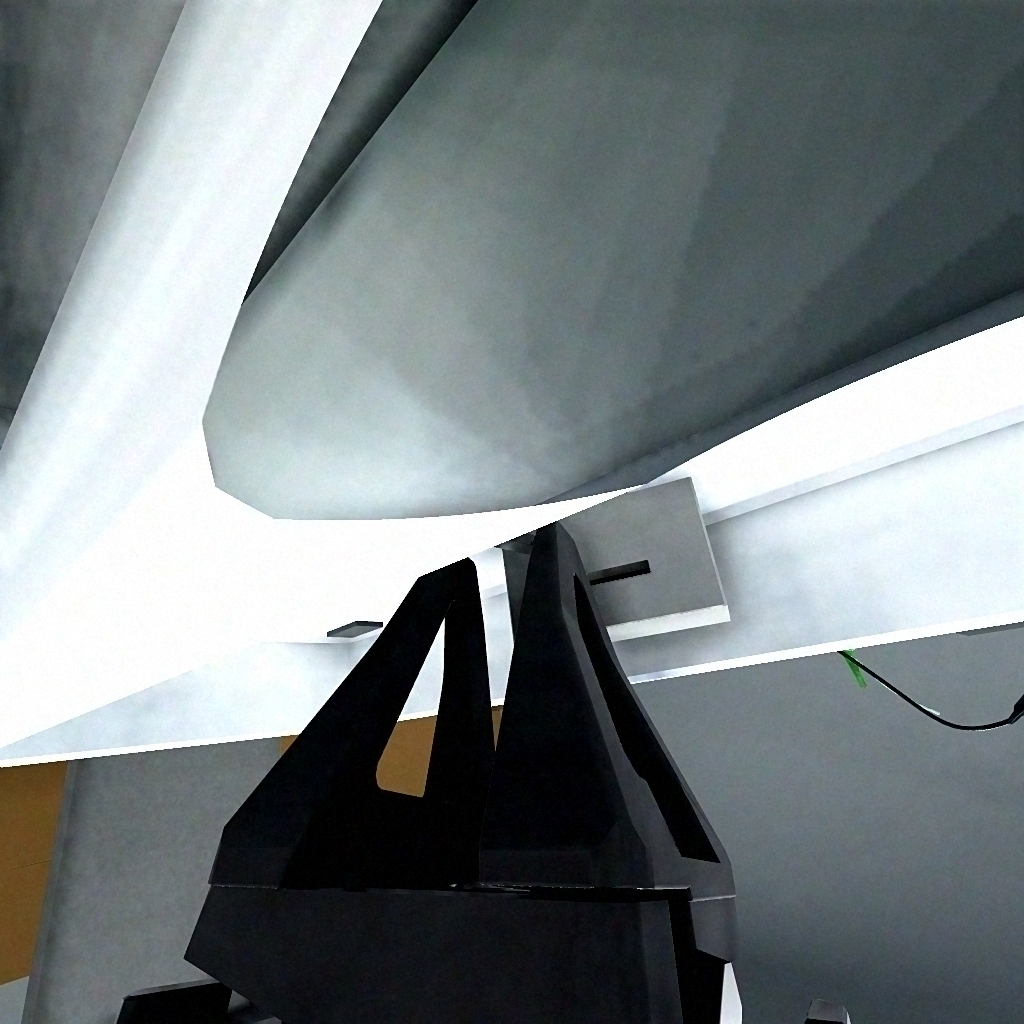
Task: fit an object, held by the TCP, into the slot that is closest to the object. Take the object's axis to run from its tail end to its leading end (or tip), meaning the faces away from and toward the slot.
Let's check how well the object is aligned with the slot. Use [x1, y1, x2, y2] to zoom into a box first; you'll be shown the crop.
[340, 320, 750, 730]
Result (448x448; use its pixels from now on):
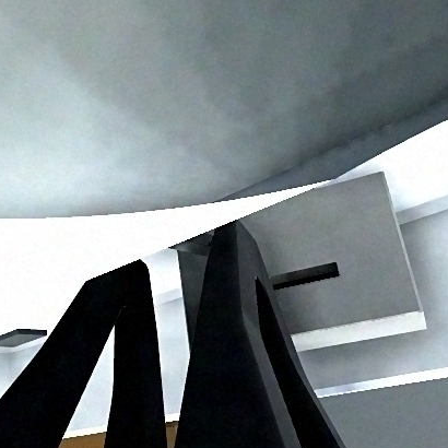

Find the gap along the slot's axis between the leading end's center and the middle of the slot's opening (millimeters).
11.4 mm

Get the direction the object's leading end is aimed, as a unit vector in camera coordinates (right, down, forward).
[0.45, 0.32, 0.84]

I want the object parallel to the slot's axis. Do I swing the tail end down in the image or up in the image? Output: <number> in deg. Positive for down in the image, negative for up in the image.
2

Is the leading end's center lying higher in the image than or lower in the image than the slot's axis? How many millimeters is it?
Higher, 8.1 mm

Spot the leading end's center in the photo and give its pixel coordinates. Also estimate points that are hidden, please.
x=186, y=246

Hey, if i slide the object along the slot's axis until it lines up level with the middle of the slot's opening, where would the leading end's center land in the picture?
x=203, y=257

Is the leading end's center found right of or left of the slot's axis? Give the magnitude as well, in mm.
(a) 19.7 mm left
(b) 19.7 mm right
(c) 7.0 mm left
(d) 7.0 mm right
a

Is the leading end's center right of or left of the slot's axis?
Left

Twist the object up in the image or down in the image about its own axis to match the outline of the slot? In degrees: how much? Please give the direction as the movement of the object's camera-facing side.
Up, 26 degrees

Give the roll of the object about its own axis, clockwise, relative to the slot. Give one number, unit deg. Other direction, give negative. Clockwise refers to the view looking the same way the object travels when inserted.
26

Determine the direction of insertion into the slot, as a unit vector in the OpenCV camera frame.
[0.39, 0.30, 0.87]

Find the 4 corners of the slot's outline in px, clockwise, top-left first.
x=222, y=287, x=336, y=261, x=339, y=276, x=224, y=300

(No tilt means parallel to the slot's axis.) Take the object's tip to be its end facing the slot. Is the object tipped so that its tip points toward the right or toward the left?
Its tip points toward the right.

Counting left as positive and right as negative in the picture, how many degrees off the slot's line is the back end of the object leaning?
3°

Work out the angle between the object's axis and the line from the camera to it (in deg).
31 degrees

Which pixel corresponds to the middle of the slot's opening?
x=278, y=281
